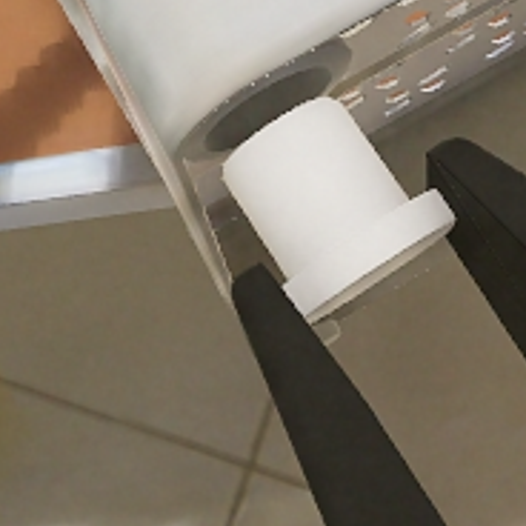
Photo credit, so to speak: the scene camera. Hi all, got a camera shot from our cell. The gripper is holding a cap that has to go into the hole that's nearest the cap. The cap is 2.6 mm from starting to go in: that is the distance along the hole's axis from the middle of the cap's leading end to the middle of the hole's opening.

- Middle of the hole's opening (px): (268, 109)
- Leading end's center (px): (276, 133)
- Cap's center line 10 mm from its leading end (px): (337, 223)
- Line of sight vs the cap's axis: 79°
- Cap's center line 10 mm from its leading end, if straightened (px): (332, 225)
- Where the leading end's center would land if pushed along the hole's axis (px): (263, 111)
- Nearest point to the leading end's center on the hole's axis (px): (281, 132)
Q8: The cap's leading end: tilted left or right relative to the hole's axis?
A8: Left
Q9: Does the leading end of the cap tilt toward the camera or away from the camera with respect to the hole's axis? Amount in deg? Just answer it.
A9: Toward, 3°
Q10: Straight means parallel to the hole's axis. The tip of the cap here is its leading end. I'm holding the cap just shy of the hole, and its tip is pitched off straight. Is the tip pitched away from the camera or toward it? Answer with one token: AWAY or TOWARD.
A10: TOWARD
